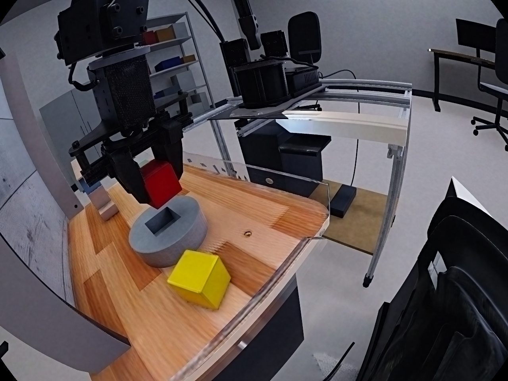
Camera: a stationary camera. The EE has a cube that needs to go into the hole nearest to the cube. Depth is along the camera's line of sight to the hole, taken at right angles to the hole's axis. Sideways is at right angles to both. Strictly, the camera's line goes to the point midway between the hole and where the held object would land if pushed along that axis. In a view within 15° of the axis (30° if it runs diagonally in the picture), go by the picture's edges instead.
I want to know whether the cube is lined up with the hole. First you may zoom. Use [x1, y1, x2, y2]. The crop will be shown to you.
[110, 130, 240, 260]
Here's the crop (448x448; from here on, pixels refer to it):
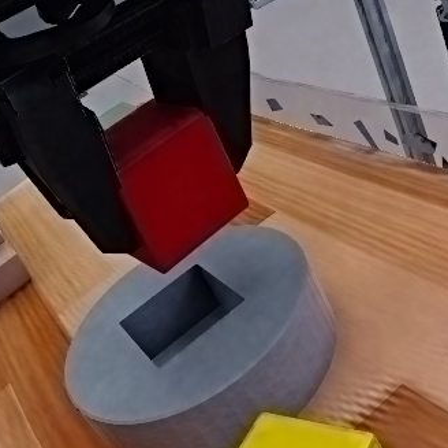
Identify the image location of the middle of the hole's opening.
(178,312)
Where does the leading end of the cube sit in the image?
(181,228)
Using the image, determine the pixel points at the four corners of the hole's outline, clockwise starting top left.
(118,323), (196,263), (245,299), (158,368)
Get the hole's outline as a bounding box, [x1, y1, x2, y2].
[118, 263, 245, 368]
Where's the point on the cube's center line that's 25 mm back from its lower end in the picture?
(137,145)
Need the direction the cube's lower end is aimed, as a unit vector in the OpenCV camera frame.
[0.23, 0.80, 0.55]
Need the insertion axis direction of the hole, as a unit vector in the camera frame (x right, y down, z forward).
[0.23, 0.80, 0.56]
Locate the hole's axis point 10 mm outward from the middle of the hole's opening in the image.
(161,285)
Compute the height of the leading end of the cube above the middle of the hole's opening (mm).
27 mm
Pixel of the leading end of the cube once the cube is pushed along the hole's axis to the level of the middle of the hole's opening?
(225,306)
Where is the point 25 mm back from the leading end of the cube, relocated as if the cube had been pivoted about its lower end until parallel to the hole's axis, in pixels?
(137,145)
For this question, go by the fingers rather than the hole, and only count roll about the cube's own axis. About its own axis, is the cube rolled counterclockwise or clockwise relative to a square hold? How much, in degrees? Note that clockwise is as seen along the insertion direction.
Clockwise, 1°
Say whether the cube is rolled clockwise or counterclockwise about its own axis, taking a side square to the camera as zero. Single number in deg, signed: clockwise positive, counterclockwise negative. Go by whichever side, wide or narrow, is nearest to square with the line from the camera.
-18
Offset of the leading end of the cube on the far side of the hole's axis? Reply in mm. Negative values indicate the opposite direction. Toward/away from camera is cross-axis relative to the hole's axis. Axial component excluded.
-11
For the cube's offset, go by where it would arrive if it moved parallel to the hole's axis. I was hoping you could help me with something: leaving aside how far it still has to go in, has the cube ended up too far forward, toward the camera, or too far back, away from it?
forward
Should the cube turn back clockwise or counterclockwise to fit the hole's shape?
clockwise
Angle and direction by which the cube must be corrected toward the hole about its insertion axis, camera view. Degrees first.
6° clockwise
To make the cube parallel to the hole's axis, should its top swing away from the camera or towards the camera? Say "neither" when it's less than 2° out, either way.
neither
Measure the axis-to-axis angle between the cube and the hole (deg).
1°
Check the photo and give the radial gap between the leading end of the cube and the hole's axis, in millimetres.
17 mm
